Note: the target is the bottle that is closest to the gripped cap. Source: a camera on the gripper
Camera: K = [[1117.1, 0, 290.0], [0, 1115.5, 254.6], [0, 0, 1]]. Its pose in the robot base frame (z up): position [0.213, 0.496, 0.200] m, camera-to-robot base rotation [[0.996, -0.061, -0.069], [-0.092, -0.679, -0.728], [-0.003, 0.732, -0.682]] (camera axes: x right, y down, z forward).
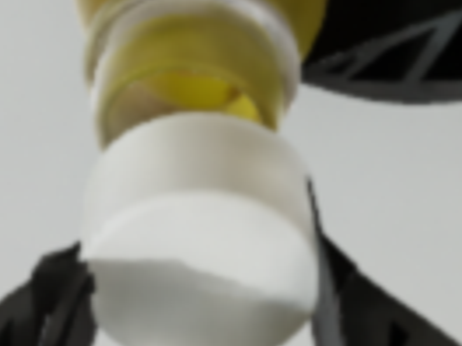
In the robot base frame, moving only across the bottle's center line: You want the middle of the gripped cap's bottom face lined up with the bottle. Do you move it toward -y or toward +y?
+y

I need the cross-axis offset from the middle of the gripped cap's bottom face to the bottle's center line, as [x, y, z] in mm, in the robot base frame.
[-1.8, 3.2, 0.0]

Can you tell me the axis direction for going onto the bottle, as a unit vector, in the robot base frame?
[0.00, 0.00, -1.00]

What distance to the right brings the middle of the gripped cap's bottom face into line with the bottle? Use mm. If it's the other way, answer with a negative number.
-2.5

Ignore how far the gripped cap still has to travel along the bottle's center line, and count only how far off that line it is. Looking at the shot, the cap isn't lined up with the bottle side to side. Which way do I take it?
Left

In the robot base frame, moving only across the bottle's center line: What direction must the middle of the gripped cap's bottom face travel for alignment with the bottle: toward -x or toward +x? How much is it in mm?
1.8 mm -x

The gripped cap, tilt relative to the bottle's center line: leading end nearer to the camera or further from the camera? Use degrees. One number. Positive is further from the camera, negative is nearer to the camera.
5

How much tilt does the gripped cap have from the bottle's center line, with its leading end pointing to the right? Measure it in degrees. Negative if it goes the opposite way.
-3

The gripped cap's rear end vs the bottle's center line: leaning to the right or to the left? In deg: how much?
3 degrees right

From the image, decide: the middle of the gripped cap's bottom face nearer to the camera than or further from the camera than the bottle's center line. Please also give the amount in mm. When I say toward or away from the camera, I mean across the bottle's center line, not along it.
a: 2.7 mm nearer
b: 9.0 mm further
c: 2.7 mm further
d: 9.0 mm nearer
c

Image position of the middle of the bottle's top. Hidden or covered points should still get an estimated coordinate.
(189, 141)

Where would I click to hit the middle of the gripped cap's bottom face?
(202, 204)

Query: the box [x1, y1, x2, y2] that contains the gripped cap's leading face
[85, 110, 316, 286]

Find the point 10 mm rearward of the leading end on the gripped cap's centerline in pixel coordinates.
(202, 254)

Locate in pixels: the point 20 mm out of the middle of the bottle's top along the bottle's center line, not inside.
(179, 244)

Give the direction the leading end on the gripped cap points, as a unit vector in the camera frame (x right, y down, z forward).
[-0.06, -0.68, 0.73]

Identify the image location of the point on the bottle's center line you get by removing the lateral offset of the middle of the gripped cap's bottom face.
(185, 188)

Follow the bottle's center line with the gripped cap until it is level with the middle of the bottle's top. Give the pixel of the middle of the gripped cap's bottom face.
(206, 157)
